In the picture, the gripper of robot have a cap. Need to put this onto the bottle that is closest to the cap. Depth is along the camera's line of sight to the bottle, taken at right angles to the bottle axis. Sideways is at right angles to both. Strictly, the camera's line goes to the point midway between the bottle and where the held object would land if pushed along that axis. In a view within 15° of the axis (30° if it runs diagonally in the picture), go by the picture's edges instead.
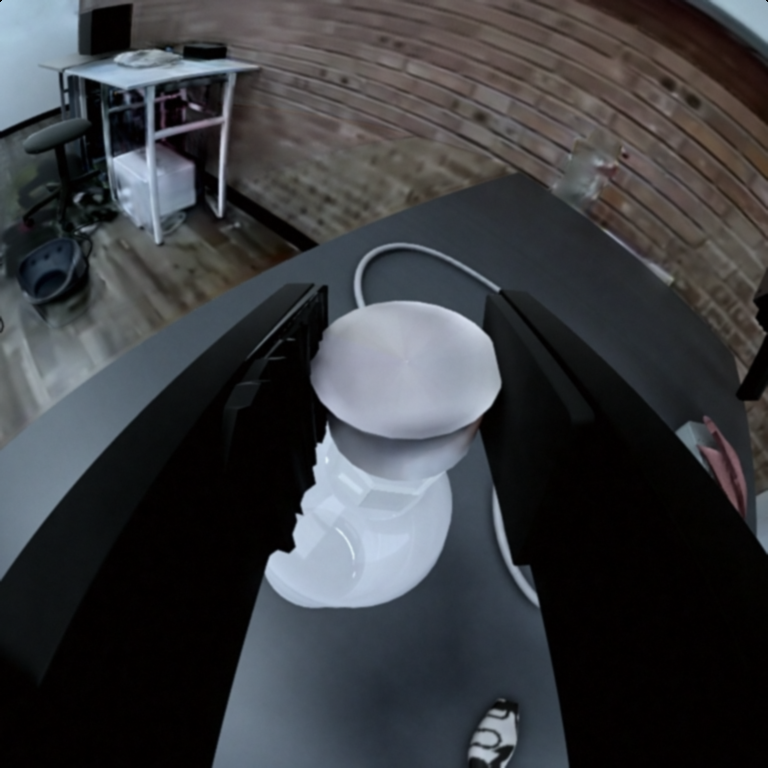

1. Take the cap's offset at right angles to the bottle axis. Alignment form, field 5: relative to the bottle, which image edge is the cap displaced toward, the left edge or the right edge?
Left edge
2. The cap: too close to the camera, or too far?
Too far
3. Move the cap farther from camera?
No
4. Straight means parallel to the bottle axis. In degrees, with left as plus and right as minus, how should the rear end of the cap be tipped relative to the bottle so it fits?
-17°
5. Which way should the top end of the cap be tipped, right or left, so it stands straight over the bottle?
It should be tipped right.
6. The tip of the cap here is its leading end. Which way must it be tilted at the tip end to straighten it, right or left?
left
